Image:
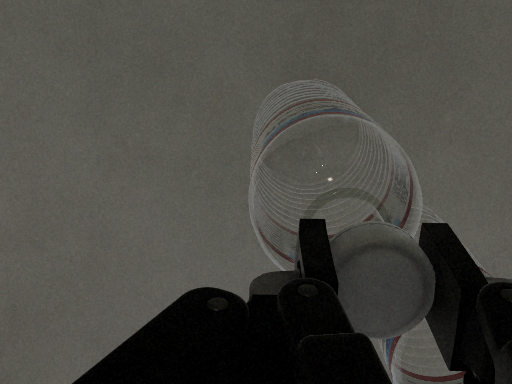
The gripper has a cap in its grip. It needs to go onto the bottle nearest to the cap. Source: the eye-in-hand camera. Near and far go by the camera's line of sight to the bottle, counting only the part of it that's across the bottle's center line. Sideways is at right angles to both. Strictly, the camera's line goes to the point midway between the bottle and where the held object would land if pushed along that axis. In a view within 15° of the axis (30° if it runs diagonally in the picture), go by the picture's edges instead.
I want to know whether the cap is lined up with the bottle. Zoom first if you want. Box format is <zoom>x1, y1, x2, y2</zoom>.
<zoom>270, 144, 510, 384</zoom>
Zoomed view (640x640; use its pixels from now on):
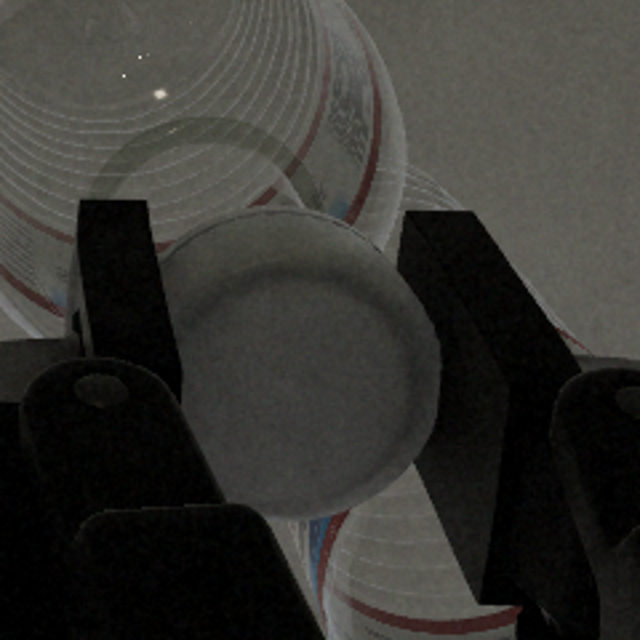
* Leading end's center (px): [268, 338]
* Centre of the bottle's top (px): [203, 239]
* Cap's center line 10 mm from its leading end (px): [286, 373]
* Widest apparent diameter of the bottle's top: 250 px
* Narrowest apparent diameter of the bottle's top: 231 px
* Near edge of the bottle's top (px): [157, 128]
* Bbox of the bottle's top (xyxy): [80, 120, 328, 353]
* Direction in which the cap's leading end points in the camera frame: [0.01, -0.20, 0.98]
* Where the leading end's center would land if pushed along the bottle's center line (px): [223, 233]
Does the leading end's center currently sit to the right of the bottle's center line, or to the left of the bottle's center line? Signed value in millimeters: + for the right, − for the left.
2
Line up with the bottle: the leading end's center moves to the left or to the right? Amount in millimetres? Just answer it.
Left, 2 mm
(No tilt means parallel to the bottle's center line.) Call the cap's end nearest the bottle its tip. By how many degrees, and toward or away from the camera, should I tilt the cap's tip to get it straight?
4 degrees, toward the camera.
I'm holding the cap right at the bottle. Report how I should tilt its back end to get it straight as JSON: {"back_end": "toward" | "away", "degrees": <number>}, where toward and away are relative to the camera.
{"back_end": "away", "degrees": 4}
